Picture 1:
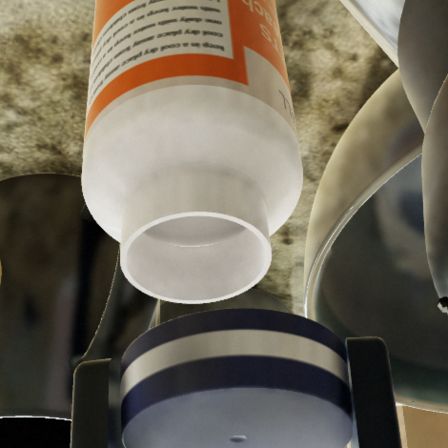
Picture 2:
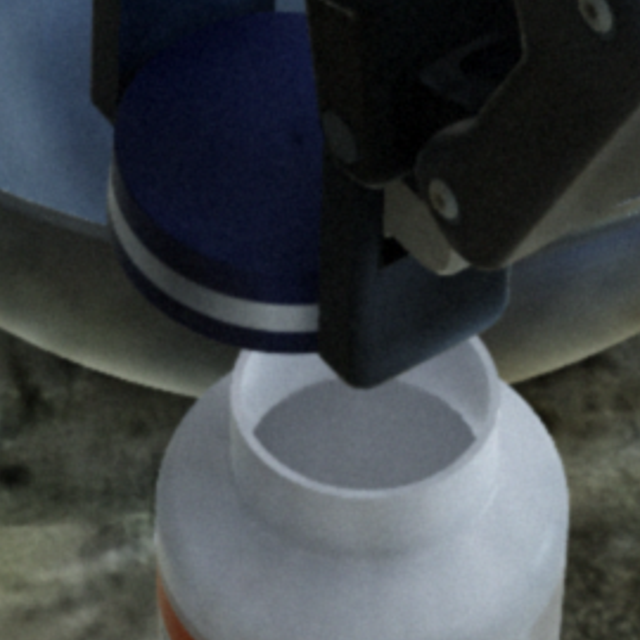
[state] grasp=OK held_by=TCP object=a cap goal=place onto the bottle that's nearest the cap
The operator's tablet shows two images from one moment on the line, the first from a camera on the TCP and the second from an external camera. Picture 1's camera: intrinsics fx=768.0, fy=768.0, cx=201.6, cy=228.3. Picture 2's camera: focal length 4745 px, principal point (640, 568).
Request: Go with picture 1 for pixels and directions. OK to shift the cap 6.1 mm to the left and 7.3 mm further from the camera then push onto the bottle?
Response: Yes. It's already straight, so go ahead.
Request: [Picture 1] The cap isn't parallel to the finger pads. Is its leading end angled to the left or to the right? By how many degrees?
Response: 1.0° left
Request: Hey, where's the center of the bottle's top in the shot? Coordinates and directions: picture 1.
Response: (196, 261)
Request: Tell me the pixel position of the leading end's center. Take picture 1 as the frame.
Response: (234, 366)
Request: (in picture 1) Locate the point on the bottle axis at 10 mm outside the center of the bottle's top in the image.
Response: (197, 301)
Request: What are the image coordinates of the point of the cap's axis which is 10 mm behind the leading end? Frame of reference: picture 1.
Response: (237, 419)
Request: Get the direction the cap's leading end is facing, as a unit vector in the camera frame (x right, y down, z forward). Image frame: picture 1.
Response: [-0.03, -0.79, 0.61]
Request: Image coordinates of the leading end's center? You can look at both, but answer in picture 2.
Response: (286, 218)
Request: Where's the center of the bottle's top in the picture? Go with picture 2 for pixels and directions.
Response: (365, 391)
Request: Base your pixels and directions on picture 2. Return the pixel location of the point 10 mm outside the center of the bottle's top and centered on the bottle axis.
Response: (367, 337)
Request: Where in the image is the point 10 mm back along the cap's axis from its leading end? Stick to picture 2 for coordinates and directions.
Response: (289, 159)
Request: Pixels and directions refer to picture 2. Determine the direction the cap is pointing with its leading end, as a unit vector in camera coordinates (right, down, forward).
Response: [-0.09, 0.59, 0.80]
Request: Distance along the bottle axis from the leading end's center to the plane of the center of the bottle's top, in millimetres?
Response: 29.4 mm
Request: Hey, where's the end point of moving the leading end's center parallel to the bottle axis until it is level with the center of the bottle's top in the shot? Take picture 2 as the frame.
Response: (285, 381)
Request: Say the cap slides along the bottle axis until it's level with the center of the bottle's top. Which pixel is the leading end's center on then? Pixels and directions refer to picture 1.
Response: (224, 237)
